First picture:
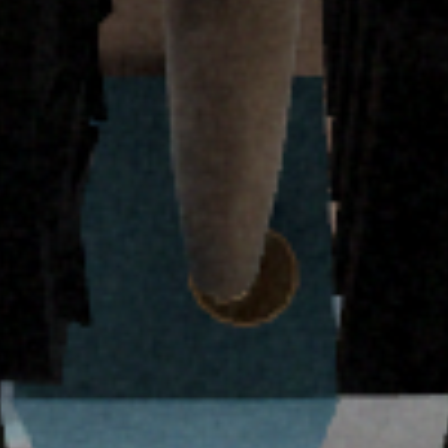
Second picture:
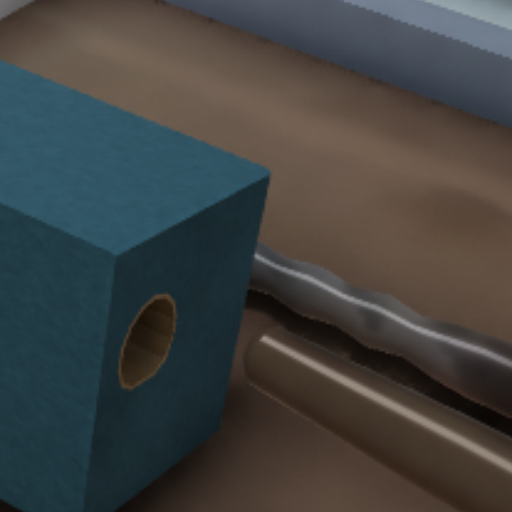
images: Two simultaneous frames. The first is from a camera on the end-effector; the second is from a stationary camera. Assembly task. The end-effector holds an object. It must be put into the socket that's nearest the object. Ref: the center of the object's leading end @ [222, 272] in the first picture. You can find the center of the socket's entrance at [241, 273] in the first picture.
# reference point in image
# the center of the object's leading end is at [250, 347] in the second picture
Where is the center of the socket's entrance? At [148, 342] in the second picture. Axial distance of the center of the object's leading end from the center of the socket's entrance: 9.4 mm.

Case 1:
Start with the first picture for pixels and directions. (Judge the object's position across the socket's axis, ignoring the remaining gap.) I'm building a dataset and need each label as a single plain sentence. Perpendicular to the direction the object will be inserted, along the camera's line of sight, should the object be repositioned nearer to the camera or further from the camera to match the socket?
It should be repositioned further from the camera.
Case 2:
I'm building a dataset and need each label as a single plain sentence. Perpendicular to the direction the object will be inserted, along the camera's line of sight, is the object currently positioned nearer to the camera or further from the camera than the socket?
It is positioned nearer to the camera.
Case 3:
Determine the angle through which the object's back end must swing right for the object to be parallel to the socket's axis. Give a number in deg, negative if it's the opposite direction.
1
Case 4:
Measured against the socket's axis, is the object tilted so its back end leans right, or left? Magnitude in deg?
1° left
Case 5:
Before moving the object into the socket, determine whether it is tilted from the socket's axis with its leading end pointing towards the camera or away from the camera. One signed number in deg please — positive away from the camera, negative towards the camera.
-5
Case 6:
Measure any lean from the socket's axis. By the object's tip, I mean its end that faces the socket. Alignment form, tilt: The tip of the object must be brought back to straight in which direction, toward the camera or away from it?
The tip must be brought back 5° away from the camera.
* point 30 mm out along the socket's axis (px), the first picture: [254, 144]
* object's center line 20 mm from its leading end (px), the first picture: [226, 163]
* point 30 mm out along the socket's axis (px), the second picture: [435, 476]
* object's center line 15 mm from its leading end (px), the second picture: [392, 425]
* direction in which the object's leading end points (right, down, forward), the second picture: [-0.83, -0.50, 0.26]
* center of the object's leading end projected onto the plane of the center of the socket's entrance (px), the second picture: [164, 308]
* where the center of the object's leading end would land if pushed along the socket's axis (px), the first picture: [220, 304]
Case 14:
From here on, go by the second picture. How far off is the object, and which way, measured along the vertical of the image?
3.4 mm toward the top
